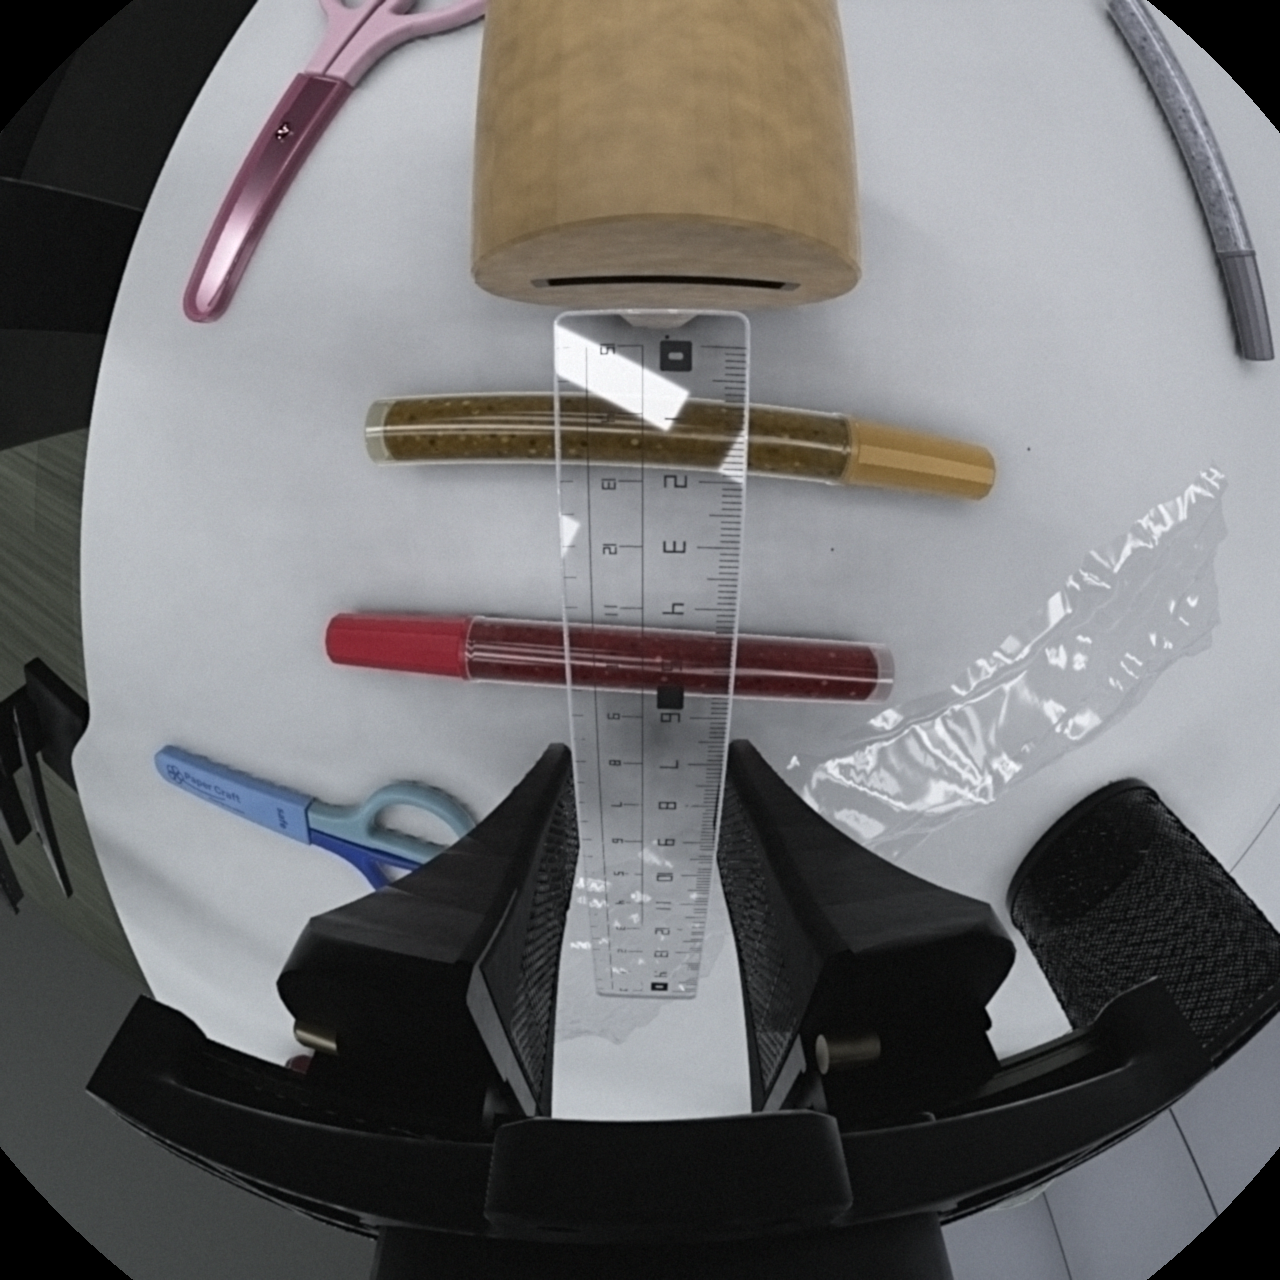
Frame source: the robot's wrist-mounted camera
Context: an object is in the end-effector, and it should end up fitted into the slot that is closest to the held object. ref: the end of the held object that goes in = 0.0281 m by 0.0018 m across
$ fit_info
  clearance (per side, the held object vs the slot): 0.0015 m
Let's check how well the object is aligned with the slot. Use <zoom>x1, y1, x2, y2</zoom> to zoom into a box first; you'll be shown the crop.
<zoom>290, 140, 990, 840</zoom>
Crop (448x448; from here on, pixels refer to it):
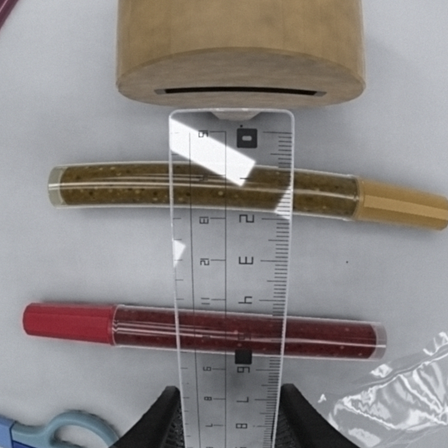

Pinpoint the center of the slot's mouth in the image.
(240,89)

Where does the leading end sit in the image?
(231,108)

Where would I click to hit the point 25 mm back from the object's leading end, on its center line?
(231,215)

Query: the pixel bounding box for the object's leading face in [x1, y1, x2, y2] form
[169, 109, 292, 110]

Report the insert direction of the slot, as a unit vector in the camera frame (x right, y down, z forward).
[0.00, -0.92, -0.39]

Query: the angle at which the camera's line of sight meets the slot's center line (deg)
76

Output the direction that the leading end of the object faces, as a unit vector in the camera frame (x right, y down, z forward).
[0.00, -0.91, -0.41]

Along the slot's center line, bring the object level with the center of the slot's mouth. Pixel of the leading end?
(231,96)

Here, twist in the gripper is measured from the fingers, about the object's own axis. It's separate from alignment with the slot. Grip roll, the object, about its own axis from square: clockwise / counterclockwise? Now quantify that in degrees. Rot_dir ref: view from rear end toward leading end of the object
3° counterclockwise

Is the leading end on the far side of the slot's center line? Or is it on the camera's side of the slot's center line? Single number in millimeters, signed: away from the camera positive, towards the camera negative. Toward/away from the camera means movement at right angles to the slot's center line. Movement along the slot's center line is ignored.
7.1

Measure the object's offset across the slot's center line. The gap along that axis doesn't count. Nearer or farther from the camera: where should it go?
nearer

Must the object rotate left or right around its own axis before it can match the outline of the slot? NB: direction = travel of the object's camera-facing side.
right

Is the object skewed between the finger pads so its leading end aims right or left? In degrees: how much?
1° right
